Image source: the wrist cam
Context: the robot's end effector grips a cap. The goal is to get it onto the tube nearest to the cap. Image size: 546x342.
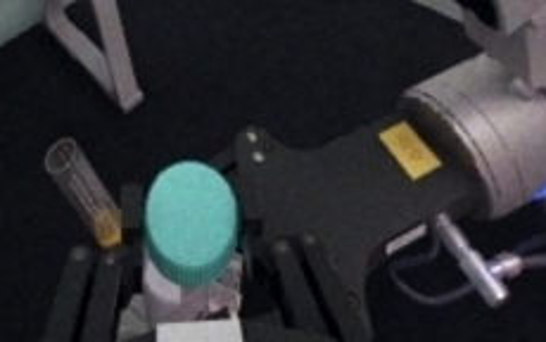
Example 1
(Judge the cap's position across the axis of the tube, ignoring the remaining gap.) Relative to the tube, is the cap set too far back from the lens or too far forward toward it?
Too far forward toward the lens, 1.8 mm.

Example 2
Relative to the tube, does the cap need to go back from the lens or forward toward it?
Back from the lens, 1.8 mm.

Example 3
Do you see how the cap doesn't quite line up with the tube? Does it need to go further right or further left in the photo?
It needs to go further left.

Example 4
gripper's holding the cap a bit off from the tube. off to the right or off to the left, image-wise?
to the right

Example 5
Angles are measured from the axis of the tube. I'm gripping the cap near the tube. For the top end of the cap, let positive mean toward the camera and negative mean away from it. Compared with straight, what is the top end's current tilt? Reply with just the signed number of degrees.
6
